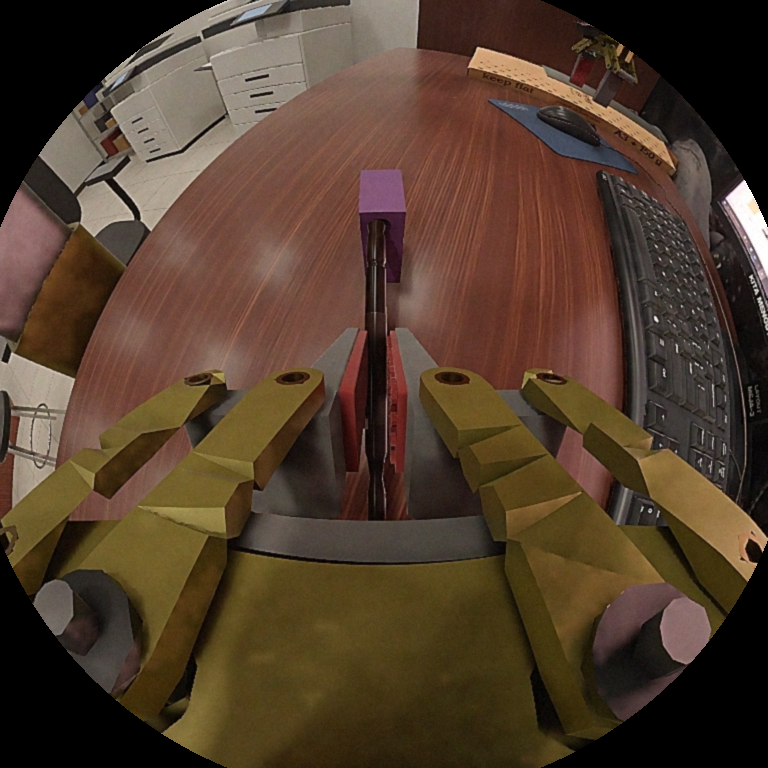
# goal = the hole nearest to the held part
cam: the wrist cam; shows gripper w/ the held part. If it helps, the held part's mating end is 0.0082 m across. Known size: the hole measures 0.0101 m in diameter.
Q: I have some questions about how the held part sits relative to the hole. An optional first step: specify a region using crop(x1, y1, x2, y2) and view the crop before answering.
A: crop(320, 190, 420, 290)
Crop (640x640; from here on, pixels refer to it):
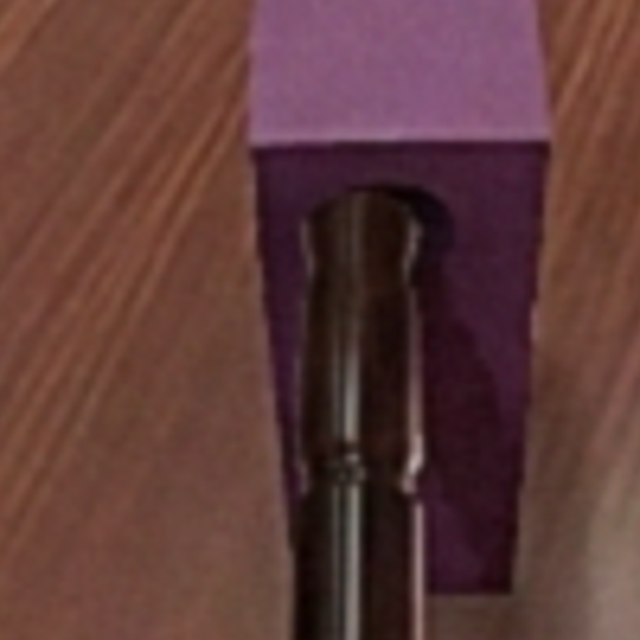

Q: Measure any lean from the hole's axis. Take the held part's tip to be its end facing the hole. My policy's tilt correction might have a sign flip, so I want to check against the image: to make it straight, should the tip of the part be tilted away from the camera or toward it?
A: The tip should be tilted away from the camera.

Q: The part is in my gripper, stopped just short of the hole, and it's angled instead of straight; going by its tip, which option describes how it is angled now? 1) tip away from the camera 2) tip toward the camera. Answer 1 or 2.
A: 2

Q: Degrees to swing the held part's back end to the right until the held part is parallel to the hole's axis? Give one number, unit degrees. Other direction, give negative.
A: +1

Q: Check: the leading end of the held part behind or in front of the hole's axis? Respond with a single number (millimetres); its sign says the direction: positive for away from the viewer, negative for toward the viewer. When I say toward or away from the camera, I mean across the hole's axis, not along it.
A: -3.1

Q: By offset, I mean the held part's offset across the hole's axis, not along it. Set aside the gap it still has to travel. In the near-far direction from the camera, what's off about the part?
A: It's too near the camera.

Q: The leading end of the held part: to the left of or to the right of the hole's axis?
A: left

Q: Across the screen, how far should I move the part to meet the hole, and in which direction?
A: 1.9 mm to the right
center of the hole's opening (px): (386, 231)
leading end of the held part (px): (359, 217)
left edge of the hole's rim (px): (316, 233)
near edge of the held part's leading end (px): (358, 186)
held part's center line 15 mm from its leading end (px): (358, 395)
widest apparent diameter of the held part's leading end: 116 px
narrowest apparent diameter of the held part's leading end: 60 px
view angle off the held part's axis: 57 deg
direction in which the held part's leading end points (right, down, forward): [0.00, -1.00, 0.02]
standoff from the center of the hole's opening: 1.6 mm
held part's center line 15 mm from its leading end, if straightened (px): (361, 366)
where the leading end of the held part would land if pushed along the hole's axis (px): (359, 202)
